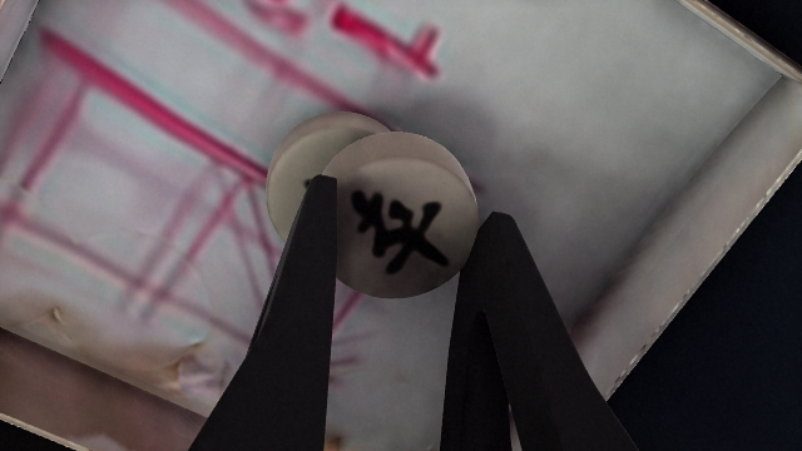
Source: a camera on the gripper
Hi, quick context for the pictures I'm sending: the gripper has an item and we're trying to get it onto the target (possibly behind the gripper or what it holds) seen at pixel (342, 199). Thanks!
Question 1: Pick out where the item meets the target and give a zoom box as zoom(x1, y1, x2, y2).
zoom(140, 31, 560, 451)
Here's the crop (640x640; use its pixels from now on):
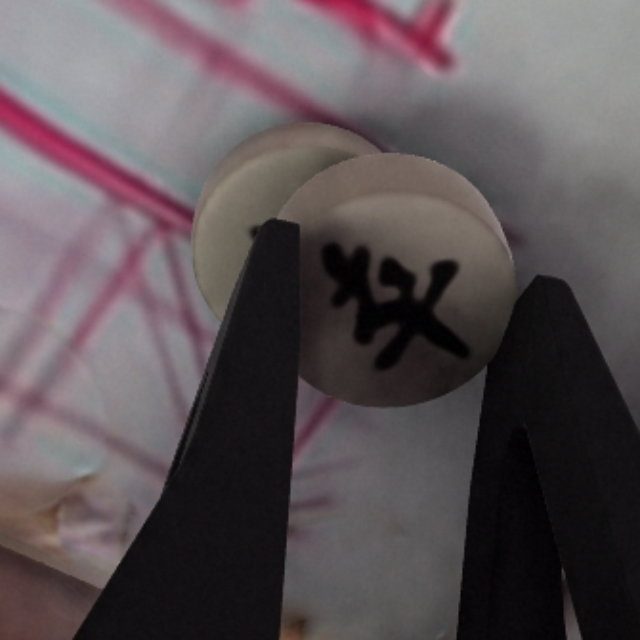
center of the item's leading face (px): [383, 259]
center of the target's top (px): [307, 257]
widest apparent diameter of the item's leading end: 239 px
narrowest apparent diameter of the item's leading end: 207 px
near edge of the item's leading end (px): [370, 151]
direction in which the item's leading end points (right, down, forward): [-0.11, -0.50, 0.86]
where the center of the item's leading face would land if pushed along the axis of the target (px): [379, 240]
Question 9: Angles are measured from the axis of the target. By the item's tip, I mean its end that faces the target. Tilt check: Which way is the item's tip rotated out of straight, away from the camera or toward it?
The tip is rotated 7.0° toward the camera.
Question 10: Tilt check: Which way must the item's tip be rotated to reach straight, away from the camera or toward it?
The tip must be rotated 7.0° away from the camera.
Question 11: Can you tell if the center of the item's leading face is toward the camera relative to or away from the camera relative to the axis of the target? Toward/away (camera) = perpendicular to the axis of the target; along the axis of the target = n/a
toward
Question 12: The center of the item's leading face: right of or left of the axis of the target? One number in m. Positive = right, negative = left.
0.0085
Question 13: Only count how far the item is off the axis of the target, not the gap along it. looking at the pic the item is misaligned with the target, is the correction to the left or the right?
to the left
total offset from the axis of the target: 0.0085 m
